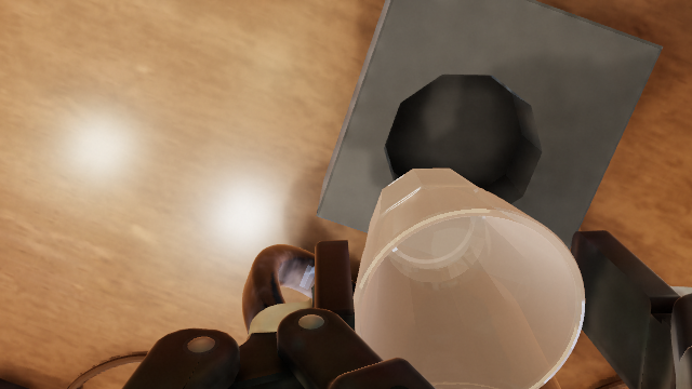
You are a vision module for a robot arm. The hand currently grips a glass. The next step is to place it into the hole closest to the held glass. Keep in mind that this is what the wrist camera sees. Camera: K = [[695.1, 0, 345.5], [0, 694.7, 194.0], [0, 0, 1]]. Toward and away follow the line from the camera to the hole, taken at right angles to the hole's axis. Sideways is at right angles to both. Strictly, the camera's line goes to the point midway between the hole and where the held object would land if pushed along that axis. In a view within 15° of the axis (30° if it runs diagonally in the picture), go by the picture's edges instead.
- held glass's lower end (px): (427, 220)
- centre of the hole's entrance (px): (462, 150)
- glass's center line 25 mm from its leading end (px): (442, 254)
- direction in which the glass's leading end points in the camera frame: [-0.05, -0.34, 0.94]
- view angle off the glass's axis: 24°
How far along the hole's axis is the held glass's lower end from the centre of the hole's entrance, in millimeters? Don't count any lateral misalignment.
Hard to tell from nearly end-on: probably 0 to 17 mm. A look from the side would help.
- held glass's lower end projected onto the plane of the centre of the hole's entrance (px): (426, 216)
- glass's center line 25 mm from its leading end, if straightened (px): (436, 248)
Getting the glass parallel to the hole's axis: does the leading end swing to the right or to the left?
right
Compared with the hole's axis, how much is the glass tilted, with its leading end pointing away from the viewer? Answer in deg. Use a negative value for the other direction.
-5
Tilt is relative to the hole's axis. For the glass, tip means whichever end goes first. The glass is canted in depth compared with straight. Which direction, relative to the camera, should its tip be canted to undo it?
Away from the camera
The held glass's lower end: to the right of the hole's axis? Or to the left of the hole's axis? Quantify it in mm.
left, 18.2 mm
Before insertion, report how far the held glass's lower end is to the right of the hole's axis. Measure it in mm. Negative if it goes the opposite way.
-18.2
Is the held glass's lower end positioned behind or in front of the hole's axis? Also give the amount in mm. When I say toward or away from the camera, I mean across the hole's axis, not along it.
behind, 14.8 mm
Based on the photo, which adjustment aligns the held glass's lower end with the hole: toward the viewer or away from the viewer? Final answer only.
toward
